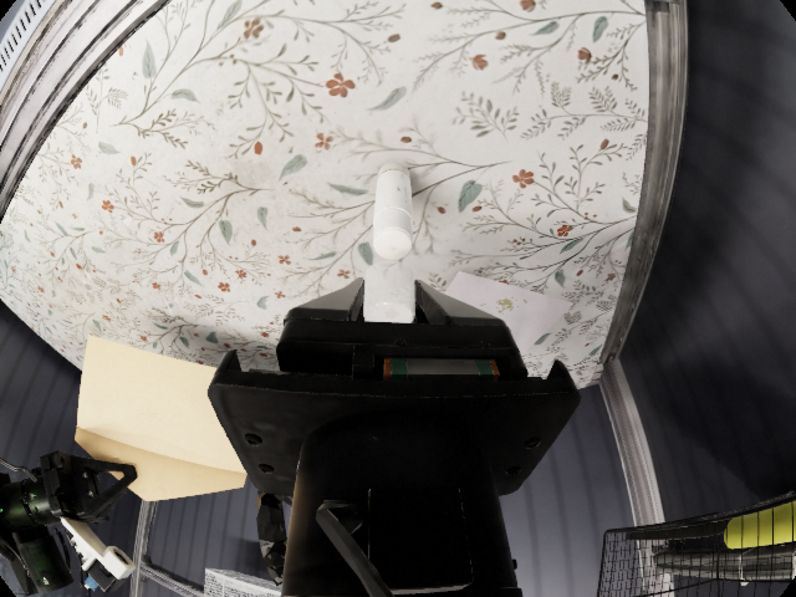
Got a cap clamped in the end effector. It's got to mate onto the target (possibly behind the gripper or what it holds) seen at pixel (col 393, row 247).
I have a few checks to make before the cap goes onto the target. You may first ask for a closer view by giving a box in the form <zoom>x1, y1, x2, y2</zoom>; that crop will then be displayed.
<zoom>310, 230, 440, 360</zoom>
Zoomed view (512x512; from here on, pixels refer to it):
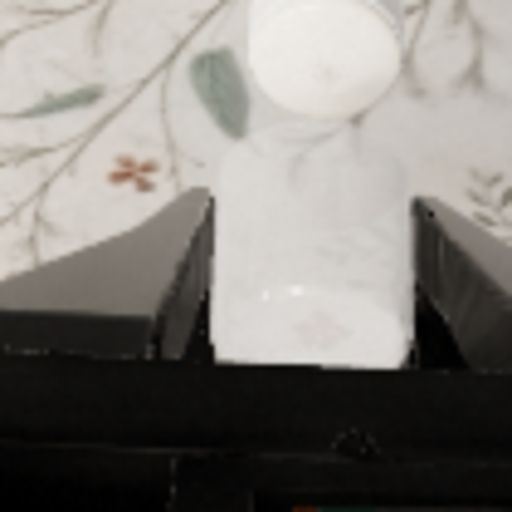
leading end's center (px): (314, 180)
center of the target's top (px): (326, 70)
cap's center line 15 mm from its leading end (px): (312, 275)
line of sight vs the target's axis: 39°
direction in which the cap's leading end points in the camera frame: [0.00, -0.84, 0.54]
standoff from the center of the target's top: 23 mm
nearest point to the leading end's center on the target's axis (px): (325, 177)
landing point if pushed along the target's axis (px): (315, 73)
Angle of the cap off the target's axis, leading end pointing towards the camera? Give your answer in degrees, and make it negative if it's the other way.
10
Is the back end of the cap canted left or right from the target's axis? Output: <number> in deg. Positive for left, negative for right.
0
